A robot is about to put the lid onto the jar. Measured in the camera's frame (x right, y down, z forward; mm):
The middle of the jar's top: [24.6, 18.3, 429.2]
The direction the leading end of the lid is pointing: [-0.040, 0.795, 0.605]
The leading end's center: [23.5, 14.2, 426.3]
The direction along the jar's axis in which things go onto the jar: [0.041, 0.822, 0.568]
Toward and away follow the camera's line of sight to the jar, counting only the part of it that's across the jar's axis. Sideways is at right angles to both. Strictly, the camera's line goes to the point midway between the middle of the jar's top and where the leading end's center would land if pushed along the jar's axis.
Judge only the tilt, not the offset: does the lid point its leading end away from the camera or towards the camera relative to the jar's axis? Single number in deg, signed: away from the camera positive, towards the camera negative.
+2

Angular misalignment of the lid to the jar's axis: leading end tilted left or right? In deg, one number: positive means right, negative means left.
-5

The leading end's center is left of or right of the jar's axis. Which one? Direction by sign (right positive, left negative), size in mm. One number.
-0.9

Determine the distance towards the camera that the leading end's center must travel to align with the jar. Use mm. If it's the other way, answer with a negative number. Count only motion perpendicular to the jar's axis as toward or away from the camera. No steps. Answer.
-0.1
